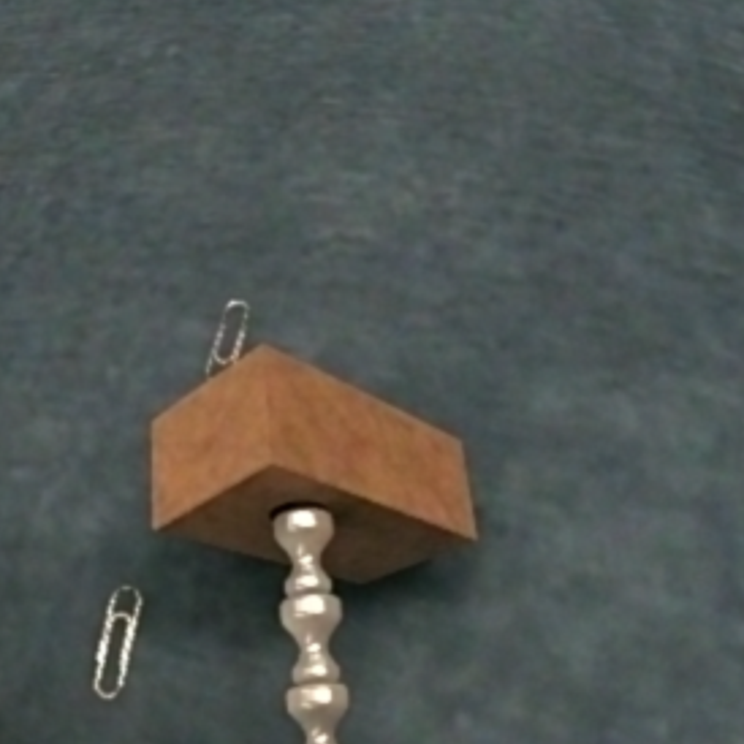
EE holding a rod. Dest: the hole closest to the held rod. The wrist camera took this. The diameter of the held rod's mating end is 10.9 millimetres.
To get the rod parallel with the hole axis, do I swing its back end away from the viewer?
No
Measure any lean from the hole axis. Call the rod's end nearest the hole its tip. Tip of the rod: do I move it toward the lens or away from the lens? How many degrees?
Away from the lens, 5°
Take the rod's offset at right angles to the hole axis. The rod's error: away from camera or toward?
Toward the camera.
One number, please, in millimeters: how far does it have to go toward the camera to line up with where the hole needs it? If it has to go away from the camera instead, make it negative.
-3.9 mm
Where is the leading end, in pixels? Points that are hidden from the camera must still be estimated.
[302, 516]
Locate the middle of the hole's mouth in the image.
[298, 513]
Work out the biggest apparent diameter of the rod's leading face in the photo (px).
58 px
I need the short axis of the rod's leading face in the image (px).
18 px
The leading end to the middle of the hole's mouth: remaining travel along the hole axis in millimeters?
2.3 mm
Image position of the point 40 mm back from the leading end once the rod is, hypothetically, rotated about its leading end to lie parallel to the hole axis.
[321, 728]
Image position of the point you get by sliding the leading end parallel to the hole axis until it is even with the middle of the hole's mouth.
[301, 505]
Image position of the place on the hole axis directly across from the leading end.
[299, 524]
